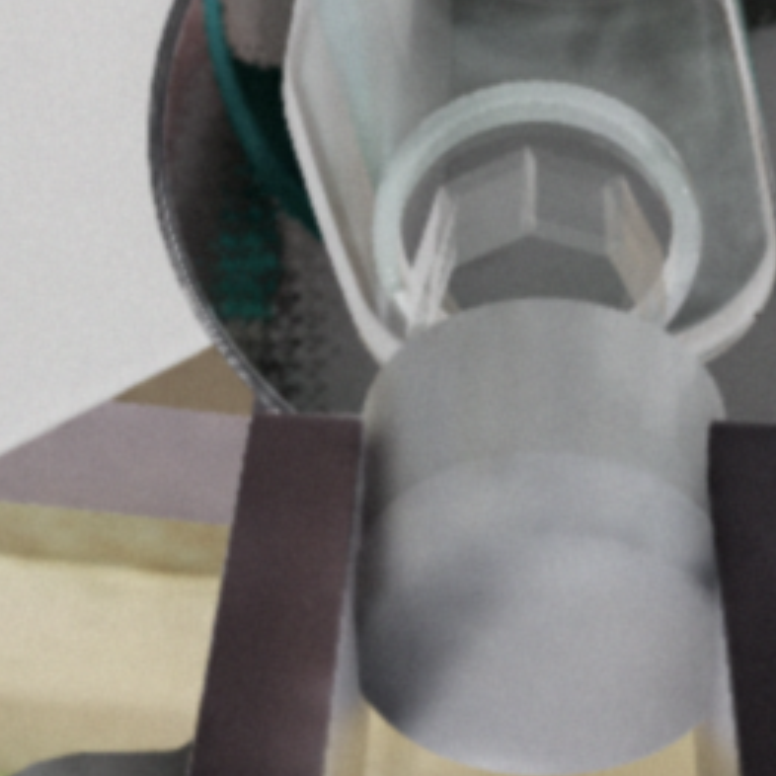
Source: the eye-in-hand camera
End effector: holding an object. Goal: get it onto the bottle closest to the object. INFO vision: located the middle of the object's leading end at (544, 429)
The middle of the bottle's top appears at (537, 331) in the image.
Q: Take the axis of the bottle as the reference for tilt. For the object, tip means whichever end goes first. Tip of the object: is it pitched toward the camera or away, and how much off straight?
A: Toward, 12°
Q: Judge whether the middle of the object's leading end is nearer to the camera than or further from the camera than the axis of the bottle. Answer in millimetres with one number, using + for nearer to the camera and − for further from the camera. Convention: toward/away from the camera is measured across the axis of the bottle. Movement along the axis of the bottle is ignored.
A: 2.8
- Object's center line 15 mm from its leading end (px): (543, 609)
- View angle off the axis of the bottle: 31 degrees
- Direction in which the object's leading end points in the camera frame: [-0.01, -0.73, 0.68]
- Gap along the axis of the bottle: 16.7 mm
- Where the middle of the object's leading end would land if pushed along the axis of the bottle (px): (543, 296)
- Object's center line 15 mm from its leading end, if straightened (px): (545, 569)
